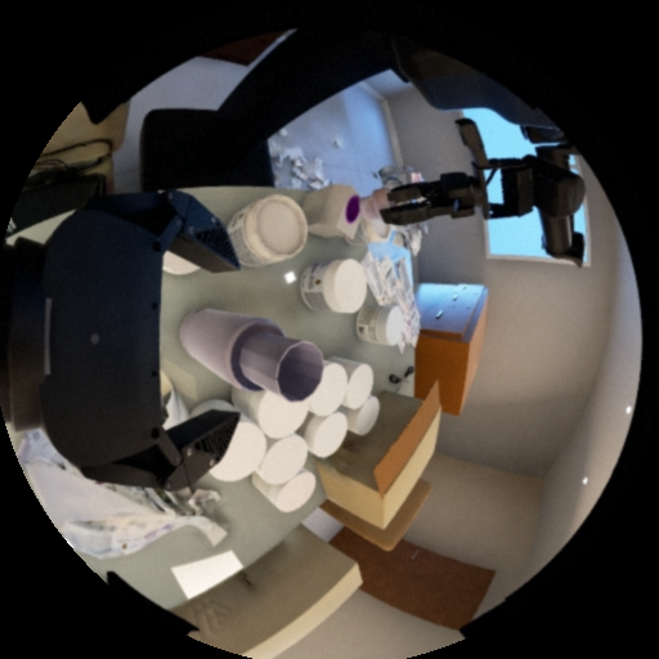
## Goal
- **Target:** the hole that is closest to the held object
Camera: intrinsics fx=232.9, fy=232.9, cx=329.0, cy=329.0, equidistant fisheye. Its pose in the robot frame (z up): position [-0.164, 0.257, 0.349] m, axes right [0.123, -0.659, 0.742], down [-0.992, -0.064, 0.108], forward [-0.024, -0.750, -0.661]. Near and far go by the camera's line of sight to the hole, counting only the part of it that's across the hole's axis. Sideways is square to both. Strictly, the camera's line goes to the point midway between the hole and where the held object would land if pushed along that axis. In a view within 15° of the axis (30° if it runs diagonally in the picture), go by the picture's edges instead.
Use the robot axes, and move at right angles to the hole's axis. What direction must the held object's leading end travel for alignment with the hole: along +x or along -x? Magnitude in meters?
Can't tell exactly from this view: probably between 0.009 m -x and 0.004 m +x. A closer look or another angle would help.

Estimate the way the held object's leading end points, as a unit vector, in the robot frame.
[-0.16, 0.17, -0.97]

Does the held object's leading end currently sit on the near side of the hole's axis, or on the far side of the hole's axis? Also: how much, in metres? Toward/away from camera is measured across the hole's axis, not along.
Can't tell exactly from this view: somewhere between 0.002 m to the near side and 0.021 m to the far side. I'd look again from closer, or from another side.

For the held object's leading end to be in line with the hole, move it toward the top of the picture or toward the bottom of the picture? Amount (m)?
Unclear from this view: probably between 0.001 m up and 0.010 m down. A closer look or another angle would help.

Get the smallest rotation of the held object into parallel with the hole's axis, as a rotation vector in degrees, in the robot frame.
[8, -26, -6]

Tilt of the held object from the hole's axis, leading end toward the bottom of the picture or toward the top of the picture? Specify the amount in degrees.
28 deg down

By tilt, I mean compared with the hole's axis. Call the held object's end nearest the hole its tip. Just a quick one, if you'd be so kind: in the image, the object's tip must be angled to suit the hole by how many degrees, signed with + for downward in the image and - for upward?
-28°
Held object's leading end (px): (363, 209)
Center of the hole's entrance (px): (353, 209)
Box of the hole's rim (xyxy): [346, 197, 359, 221]
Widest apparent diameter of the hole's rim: 24 px
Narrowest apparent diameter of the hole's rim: 11 px
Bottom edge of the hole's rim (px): (350, 221)
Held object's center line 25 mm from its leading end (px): (376, 206)
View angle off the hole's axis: 63 deg
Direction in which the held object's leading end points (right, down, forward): [-0.85, 0.04, 0.52]
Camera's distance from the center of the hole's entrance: 45.7 cm

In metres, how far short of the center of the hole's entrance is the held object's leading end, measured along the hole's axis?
Hard to tell from this far: roughly 0.000 to 0.046 m. A closer look would settle it.
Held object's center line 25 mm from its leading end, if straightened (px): (375, 212)
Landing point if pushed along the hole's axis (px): (354, 207)
